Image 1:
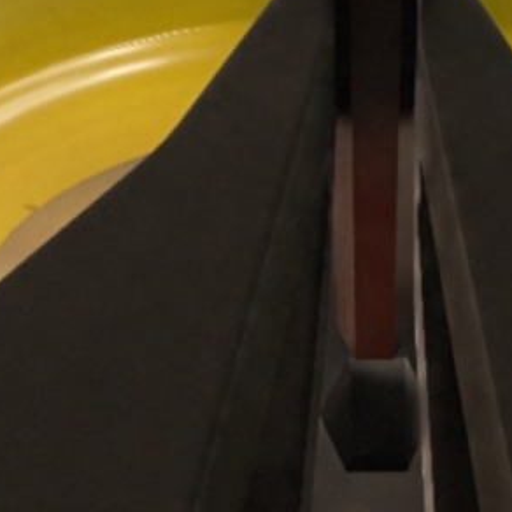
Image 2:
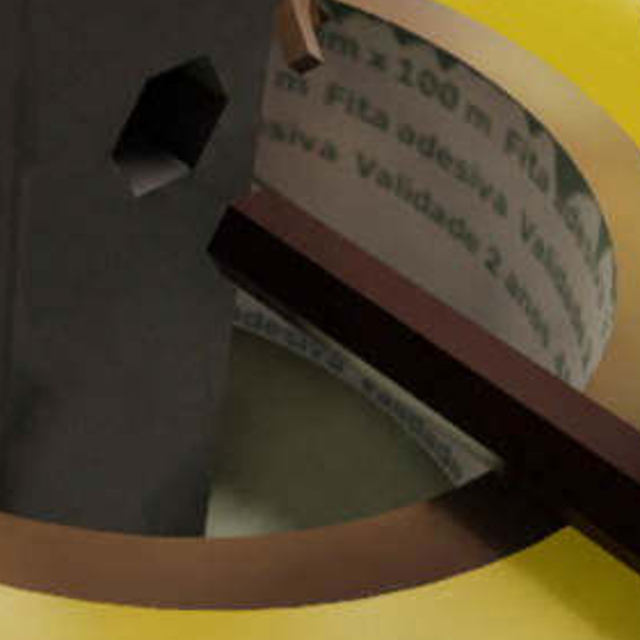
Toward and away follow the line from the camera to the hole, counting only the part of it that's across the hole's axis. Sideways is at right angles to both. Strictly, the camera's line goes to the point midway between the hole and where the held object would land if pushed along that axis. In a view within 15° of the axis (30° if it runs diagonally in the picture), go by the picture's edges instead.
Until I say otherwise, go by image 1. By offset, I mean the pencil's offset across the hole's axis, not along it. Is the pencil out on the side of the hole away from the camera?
Yes
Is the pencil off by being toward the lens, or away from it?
Away from the lens, 5.0 mm.
